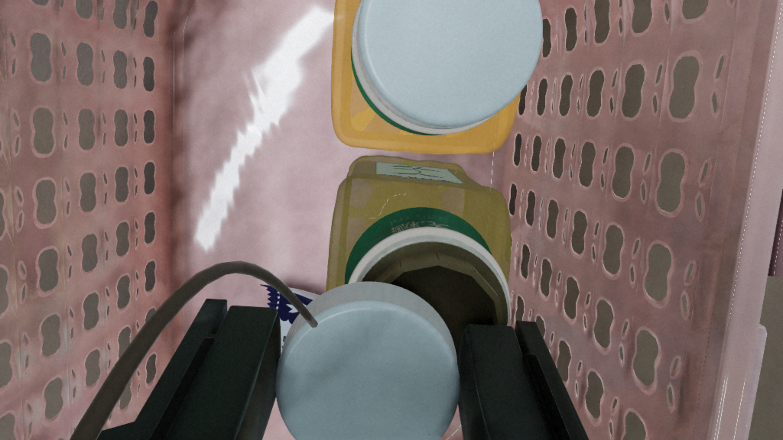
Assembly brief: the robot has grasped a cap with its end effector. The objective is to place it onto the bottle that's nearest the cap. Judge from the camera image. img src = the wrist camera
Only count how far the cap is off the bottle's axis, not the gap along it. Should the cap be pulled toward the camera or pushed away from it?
pulled
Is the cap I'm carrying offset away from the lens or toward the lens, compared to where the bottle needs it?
It's offset away from the lens.
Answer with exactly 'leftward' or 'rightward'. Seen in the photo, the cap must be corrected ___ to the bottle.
rightward
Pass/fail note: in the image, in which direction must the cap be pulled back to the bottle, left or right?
Right
